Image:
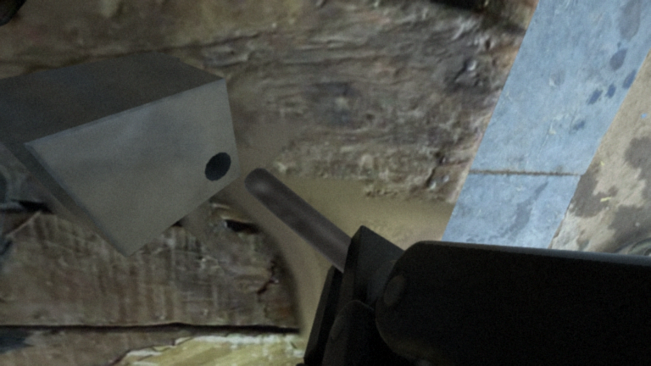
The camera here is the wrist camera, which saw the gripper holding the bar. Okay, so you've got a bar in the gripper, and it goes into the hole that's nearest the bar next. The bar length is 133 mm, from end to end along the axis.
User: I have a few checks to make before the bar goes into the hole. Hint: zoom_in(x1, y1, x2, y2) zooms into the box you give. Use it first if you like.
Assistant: zoom_in(140, 80, 350, 290)
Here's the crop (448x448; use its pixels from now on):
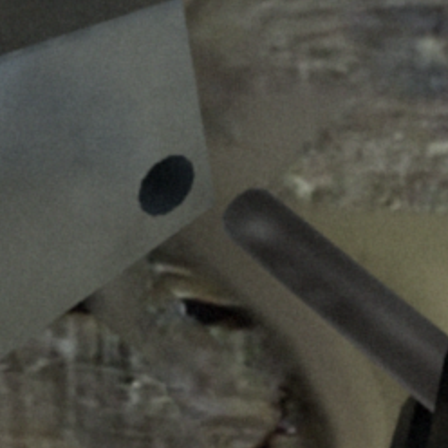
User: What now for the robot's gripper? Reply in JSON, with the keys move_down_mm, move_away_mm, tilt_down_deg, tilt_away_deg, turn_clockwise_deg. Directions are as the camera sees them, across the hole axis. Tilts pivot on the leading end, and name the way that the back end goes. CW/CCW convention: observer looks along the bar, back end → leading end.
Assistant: {"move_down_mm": 3.2, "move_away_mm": -0.5, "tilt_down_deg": -9, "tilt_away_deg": -4, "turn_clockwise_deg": 0}
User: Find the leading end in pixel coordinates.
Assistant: (235, 204)
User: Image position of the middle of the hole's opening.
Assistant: (167, 185)
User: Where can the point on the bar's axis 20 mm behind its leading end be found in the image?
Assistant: (310, 263)
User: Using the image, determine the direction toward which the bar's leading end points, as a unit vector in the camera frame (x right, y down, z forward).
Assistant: [-0.79, -0.57, 0.23]
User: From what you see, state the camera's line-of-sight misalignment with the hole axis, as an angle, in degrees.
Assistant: 50
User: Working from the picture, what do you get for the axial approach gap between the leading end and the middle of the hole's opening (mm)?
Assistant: 15.7
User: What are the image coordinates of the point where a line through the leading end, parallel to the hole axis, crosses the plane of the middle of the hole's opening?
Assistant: (177, 173)
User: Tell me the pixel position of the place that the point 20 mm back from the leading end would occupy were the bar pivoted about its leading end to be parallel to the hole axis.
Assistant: (317, 248)
